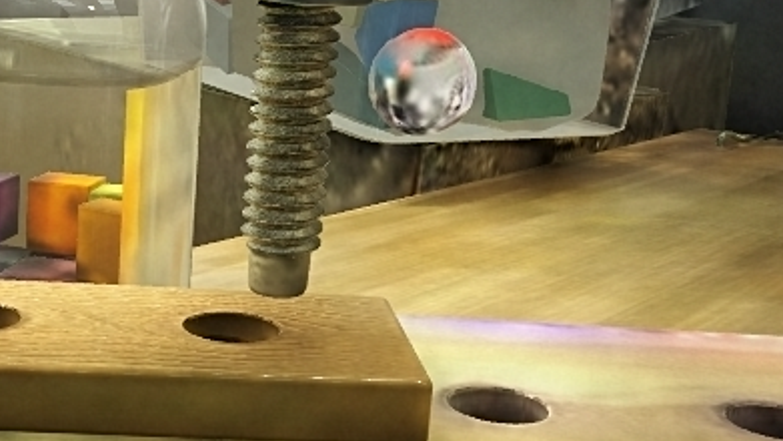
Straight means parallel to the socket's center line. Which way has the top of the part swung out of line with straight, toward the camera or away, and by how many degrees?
Toward the camera, 4°

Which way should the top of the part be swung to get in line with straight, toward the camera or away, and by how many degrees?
Away from the camera, 4°

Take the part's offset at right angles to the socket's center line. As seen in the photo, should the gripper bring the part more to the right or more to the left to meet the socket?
It should bring it more to the left.
